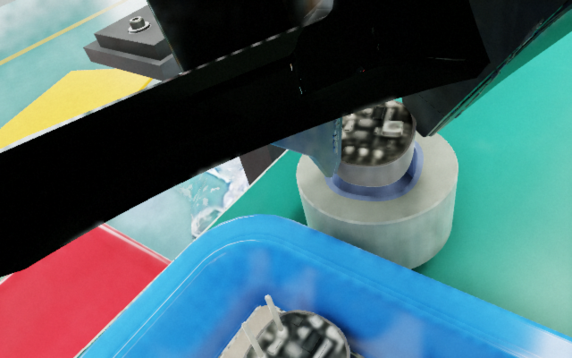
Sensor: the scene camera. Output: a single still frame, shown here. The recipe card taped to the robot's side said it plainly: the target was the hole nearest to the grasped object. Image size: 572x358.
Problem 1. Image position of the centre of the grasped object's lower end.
[373, 154]
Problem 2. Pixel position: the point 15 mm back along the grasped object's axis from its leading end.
[368, 118]
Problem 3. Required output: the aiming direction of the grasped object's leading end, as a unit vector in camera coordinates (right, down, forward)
[0.25, 0.62, 0.75]
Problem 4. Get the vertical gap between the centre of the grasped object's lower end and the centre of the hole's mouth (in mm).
4.1 mm
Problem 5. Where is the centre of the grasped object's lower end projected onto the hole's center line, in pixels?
[372, 152]
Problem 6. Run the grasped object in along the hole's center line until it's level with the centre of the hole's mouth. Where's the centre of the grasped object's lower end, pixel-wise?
[373, 164]
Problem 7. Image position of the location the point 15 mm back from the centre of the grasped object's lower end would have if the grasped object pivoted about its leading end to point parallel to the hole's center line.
[370, 113]
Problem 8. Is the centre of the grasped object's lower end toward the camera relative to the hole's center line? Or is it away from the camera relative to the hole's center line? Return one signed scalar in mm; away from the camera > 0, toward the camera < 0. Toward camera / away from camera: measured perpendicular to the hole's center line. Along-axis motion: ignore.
-0.6
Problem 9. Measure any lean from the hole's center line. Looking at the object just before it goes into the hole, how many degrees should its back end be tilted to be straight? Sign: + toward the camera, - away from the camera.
-8°
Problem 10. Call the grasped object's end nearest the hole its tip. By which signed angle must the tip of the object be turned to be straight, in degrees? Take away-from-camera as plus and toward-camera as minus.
-8°
